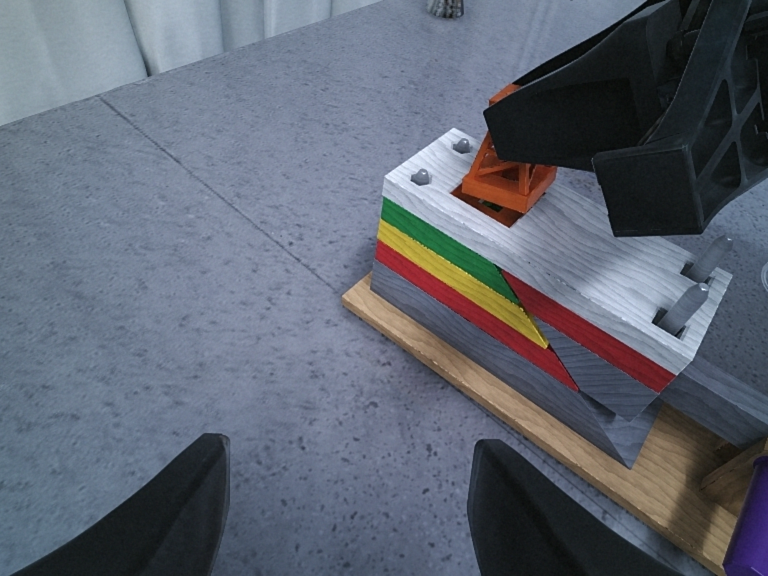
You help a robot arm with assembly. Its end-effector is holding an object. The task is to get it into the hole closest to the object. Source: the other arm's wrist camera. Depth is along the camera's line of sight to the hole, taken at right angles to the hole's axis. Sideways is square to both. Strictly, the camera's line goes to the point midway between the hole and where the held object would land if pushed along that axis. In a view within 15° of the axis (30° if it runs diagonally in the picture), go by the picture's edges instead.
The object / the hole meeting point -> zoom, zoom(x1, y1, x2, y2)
zoom(430, 90, 620, 280)
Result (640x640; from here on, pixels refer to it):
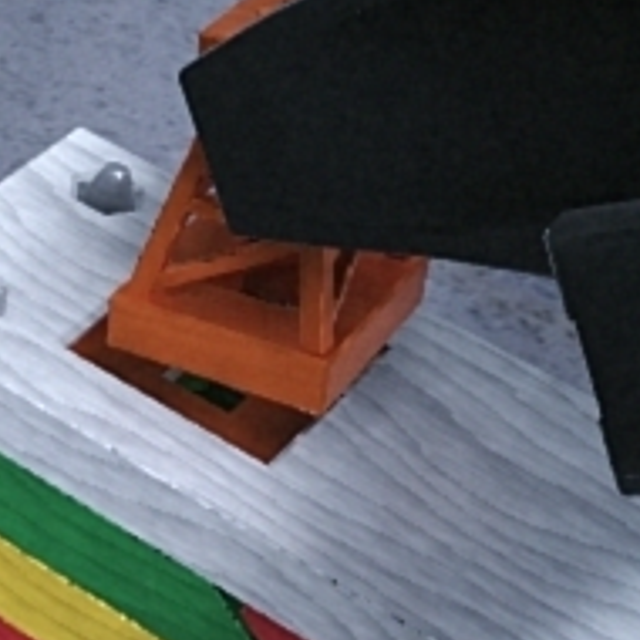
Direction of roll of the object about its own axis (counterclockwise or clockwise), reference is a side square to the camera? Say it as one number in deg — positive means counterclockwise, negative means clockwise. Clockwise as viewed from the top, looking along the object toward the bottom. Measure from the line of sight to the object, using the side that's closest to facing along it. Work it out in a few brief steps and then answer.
Across its bottom, its midline runs from [162, 294] to [373, 361]
Square to the camera, that would run from [147, 318] to [384, 335]
So it's rolled about 23° clockwise
=> -23
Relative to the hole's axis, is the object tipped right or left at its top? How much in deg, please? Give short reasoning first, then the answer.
Bottom at [264, 326]
10 mm back along its center line: [272, 258]
If it were straight, that would be at [287, 264]
The difference has a component of 16.1 px left
At about 8.08 px/mm, that's 16.1 / 8.08 = 2.0 mm
Its top leans asin(2.0 / 10) = 12° that way, so its bottom points right
=> 12° left
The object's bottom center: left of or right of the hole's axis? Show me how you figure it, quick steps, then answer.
Bottom at [264, 326], hole at [225, 345]
Gap along the axis ≈ 4.6 mm
Pushed straight in, it lands at [254, 354]
Its miss has a component of 30.7 px right
Scale that way ≈ 7.7 px/mm
Offset = 30.7 / 7.7 = 4.0 mm
=> right
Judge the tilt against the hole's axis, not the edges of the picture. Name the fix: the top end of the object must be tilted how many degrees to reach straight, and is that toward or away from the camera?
2 degrees toward the camera
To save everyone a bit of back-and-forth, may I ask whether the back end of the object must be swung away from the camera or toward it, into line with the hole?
Toward
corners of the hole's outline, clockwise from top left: [58, 342], [186, 239], [386, 347], [269, 464]
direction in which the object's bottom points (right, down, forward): [0.06, 0.72, 0.69]
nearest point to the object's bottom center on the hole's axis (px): [235, 317]
